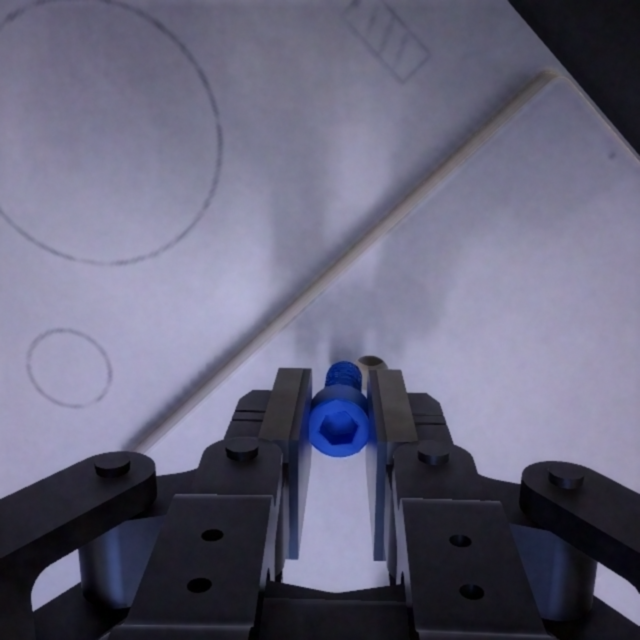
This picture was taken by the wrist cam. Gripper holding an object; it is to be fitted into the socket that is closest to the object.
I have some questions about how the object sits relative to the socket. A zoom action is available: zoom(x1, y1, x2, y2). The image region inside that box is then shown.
zoom(270, 300, 420, 450)
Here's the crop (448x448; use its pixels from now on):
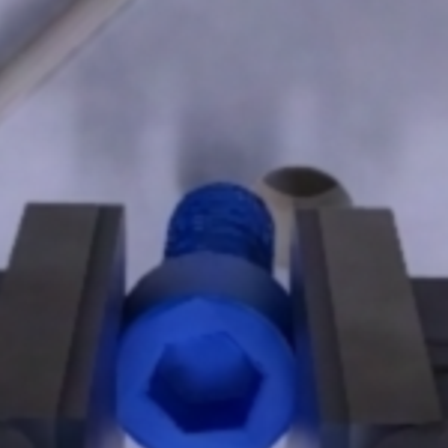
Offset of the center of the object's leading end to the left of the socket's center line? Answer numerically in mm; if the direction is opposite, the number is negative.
5.9
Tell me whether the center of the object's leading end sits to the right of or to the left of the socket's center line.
left
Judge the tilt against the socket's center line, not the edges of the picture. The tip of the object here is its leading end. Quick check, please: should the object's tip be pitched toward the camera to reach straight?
Yes
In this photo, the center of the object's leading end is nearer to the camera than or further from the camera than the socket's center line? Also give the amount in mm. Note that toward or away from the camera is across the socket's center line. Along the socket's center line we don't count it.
0.6 mm nearer
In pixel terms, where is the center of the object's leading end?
(221, 230)
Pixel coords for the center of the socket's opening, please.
(297, 219)
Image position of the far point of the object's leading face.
(217, 280)
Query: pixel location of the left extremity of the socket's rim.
(241, 214)
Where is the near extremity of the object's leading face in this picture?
(226, 180)
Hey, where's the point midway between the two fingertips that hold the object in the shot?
(204, 377)
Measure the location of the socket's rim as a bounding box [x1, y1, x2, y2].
[242, 167, 354, 270]
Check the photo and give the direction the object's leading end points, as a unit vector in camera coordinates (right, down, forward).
[0.08, -0.29, 0.95]
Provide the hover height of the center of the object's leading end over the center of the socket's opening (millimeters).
4.6
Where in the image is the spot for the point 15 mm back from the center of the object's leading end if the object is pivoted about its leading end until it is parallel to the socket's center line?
(210, 320)
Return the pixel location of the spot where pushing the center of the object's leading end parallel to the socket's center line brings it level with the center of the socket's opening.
(224, 205)
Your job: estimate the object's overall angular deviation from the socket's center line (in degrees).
4
